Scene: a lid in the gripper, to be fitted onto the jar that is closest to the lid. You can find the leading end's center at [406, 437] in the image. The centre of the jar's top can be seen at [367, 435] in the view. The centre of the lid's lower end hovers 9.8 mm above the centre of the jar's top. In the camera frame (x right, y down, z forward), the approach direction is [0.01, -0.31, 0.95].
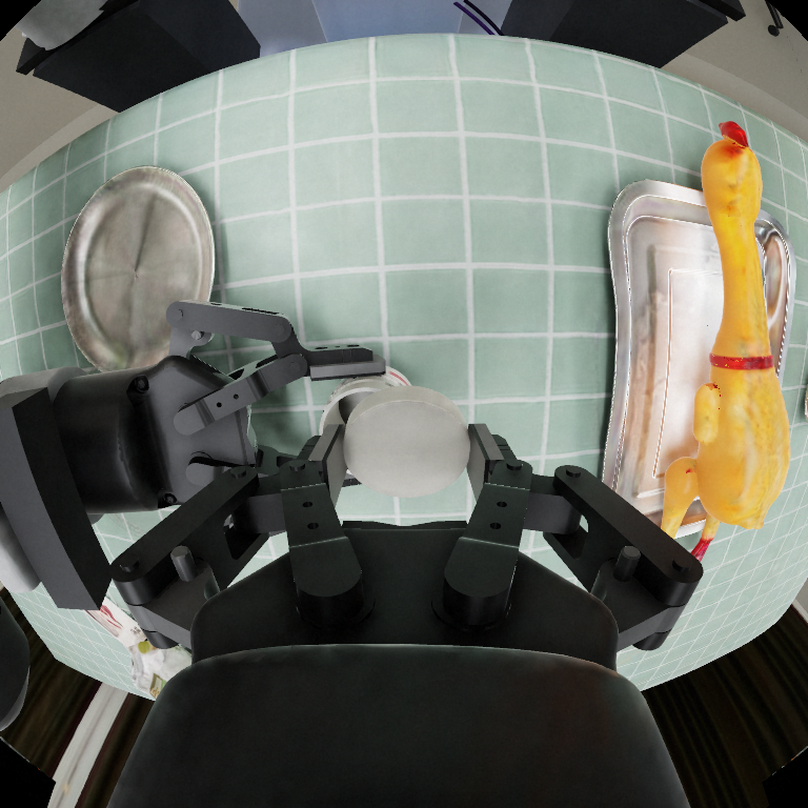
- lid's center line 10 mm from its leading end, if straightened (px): [406, 447]
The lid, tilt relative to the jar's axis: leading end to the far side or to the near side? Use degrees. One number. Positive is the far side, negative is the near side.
-15
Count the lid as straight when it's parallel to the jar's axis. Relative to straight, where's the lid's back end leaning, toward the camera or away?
It's leaning away from the camera.
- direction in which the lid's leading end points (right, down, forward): [0.01, -0.55, 0.83]
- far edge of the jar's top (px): [363, 478]
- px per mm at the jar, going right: 2.2
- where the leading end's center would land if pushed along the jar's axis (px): [406, 429]
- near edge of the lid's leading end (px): [415, 385]
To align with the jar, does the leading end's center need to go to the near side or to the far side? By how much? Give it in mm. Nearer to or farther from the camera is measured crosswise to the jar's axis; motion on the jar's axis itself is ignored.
far side, 5.5 mm
